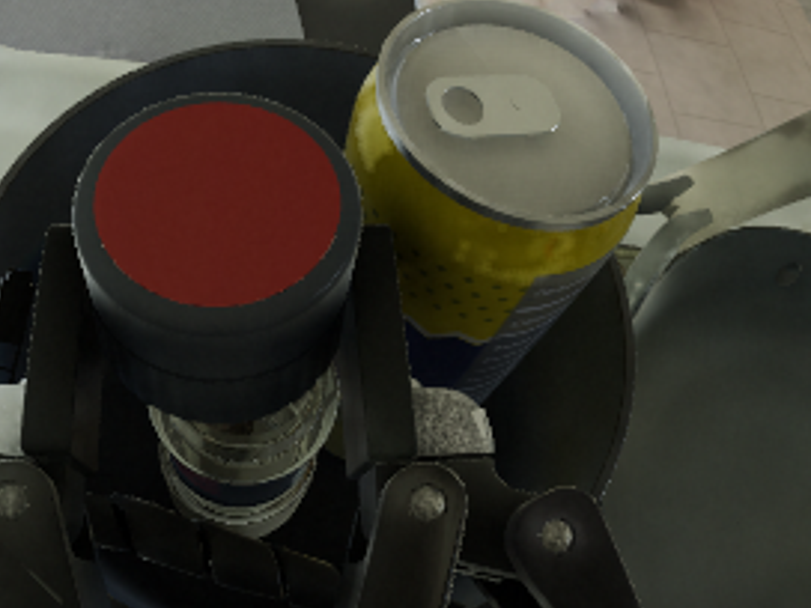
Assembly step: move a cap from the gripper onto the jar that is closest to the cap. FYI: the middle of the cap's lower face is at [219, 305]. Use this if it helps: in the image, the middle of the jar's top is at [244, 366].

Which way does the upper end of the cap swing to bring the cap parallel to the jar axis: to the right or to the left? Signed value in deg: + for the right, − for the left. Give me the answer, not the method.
0

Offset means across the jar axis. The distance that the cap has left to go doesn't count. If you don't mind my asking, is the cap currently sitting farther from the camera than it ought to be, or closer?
farther

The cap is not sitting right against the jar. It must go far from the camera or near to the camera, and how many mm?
Near to the camera, by 4.3 mm.

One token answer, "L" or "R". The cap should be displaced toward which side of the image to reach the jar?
R

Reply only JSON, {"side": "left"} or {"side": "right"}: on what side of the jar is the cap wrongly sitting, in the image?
{"side": "left"}

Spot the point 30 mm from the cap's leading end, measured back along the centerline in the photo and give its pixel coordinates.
[217, 210]

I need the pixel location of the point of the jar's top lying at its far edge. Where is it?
[245, 291]

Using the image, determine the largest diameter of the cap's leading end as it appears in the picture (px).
249 px

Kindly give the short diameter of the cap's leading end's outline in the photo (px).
222 px

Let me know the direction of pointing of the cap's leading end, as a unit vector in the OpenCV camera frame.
[-0.01, 0.56, 0.83]

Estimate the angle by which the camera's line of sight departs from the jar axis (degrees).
21°

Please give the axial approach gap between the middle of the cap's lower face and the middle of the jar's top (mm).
18.3 mm

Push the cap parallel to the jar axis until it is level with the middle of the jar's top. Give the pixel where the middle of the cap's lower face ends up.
[220, 345]

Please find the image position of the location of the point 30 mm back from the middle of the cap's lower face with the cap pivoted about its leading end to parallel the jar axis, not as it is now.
[218, 212]

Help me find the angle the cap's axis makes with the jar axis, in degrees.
1°
